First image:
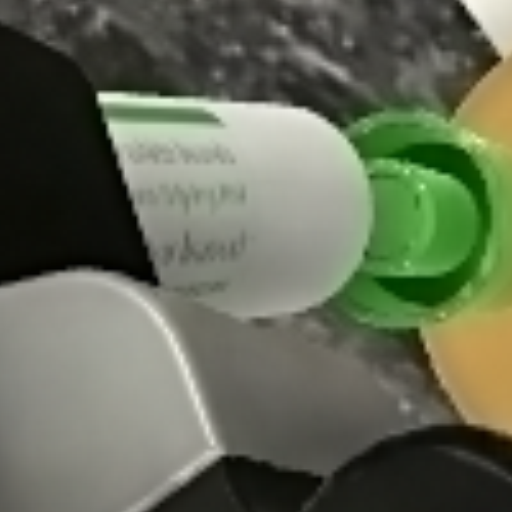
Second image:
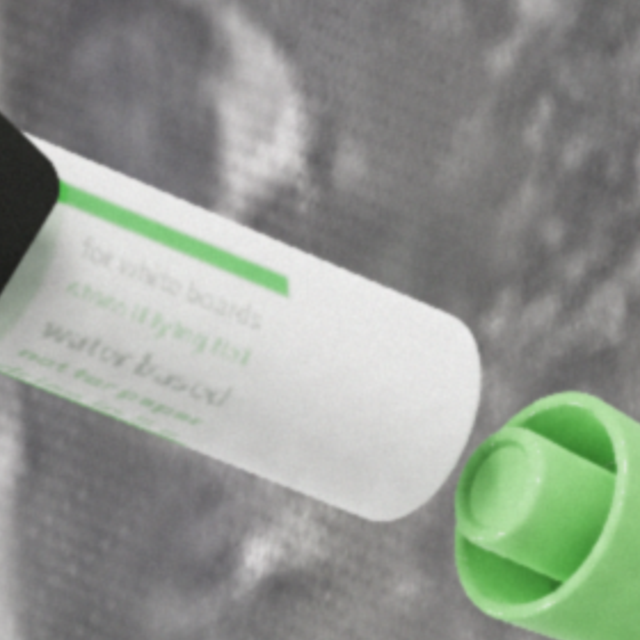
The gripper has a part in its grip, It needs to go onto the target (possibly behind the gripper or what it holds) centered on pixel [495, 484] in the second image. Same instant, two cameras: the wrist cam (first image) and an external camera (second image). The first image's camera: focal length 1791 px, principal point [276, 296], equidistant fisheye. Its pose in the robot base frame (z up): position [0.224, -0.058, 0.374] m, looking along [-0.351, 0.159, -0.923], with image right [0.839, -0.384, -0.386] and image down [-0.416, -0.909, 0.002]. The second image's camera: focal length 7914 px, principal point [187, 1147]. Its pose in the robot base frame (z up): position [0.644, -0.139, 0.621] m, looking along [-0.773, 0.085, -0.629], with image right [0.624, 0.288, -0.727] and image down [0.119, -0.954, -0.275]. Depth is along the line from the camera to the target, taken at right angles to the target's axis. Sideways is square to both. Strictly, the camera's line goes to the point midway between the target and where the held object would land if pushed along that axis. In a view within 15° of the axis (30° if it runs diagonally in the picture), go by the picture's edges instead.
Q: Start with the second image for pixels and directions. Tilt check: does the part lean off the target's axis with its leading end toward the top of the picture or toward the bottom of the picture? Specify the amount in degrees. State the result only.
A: up, 2°

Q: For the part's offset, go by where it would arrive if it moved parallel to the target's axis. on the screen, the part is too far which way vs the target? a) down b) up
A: b

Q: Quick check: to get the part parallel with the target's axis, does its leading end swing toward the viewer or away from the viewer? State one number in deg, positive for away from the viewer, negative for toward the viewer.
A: 6

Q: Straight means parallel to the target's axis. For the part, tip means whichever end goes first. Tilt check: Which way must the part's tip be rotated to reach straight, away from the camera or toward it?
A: The tip must be rotated 6° away from the camera.

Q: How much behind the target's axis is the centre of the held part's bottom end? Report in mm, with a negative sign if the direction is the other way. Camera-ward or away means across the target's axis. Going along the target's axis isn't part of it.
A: 6.7

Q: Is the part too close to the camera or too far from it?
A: Too far

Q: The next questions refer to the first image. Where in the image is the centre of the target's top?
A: [379, 216]

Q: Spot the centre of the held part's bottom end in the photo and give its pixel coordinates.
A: [282, 209]

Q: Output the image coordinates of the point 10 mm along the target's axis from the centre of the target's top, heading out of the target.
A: [336, 211]

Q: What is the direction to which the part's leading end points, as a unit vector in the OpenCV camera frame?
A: [0.47, -0.06, 0.88]

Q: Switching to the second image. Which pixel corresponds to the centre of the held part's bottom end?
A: [417, 420]

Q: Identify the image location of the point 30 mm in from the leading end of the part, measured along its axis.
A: [104, 292]

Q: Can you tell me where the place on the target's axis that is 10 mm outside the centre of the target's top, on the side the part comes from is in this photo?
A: [403, 441]

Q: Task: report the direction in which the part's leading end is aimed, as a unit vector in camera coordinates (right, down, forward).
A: [0.80, 0.27, 0.54]

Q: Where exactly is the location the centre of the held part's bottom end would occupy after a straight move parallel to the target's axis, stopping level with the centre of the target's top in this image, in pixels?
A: [456, 438]

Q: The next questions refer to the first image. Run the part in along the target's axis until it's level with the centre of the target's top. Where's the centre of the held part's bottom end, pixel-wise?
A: [302, 211]
